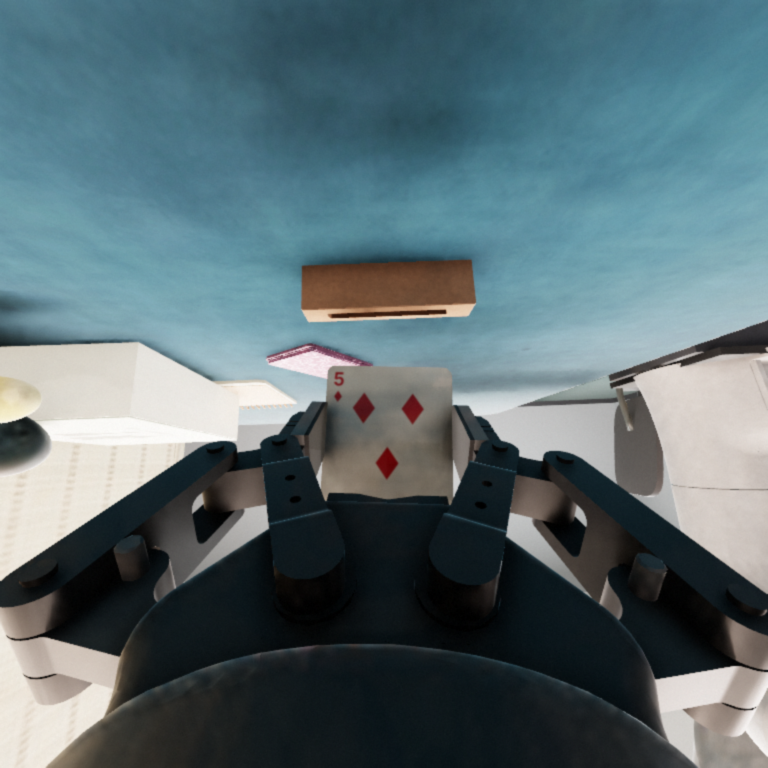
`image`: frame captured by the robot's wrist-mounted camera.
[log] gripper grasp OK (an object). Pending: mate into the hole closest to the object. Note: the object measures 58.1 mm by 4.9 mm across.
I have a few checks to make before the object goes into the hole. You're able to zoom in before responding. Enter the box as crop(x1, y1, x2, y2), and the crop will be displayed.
crop(210, 270, 480, 540)
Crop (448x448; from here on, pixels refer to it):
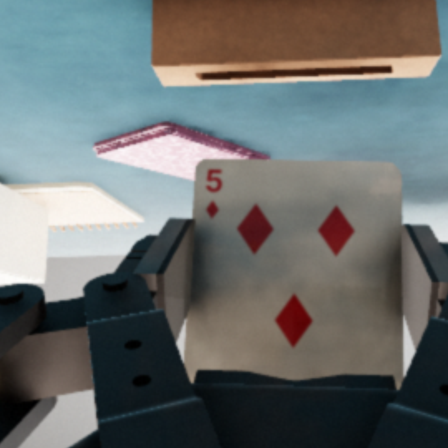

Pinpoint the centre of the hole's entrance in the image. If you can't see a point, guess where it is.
(295, 73)

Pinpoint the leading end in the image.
(299, 161)

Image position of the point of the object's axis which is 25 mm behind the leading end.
(297, 249)

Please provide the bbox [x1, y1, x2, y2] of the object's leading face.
[198, 157, 399, 165]

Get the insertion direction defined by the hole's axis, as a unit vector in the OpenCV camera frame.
[-0.04, -0.98, 0.21]

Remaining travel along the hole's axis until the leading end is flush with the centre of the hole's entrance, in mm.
28 mm

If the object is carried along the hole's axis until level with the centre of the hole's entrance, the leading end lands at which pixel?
(294, 70)

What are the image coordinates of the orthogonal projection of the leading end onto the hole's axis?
(299, 163)

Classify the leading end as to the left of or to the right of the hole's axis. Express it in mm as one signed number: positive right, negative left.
0

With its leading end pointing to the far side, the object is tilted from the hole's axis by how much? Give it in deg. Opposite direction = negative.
-0.5
